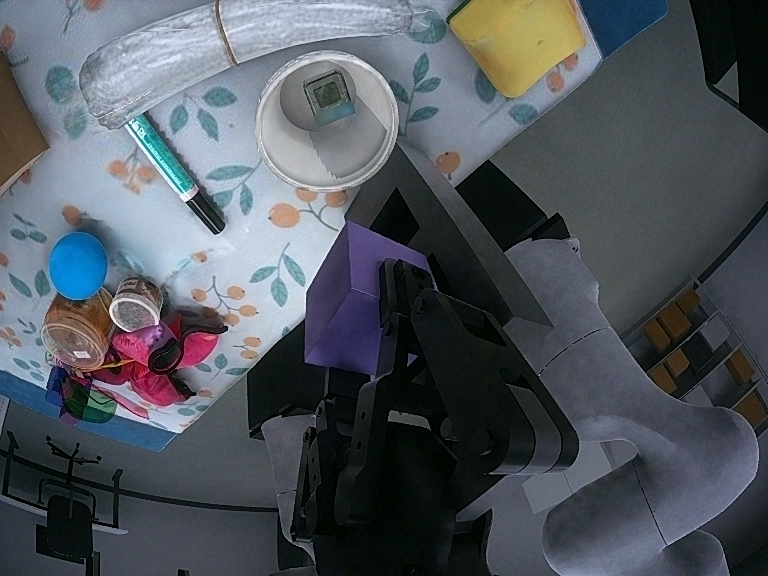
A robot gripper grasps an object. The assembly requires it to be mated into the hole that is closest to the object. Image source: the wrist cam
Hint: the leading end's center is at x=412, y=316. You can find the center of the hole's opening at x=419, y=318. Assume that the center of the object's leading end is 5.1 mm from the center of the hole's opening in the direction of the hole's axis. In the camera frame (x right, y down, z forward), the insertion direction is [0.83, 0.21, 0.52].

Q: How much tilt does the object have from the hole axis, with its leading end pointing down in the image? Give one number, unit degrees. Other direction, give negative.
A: 4
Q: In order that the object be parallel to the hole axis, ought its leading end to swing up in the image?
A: Yes
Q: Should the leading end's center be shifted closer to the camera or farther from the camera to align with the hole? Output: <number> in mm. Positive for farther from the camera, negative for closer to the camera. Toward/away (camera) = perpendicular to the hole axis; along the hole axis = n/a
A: 0
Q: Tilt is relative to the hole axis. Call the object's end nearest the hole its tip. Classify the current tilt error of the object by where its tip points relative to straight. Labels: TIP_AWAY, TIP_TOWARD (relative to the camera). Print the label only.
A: TIP_TOWARD
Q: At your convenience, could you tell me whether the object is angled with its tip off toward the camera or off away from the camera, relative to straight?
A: Toward
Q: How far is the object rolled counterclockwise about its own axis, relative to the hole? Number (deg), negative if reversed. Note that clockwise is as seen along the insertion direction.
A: -1
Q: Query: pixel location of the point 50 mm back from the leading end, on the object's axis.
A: x=324, y=290
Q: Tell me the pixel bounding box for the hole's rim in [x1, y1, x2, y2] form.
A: [382, 251, 470, 386]
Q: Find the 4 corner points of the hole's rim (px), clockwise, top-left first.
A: x=432, y=251, x=470, y=324, x=405, y=386, x=382, y=314
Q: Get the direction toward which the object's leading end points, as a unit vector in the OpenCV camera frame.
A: [0.86, 0.28, 0.41]
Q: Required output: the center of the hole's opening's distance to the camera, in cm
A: 18.2 cm
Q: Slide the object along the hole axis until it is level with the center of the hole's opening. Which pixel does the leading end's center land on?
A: x=419, y=318
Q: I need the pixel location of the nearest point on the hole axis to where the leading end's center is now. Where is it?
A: x=412, y=317
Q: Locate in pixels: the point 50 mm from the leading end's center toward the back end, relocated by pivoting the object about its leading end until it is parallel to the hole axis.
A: x=326, y=298
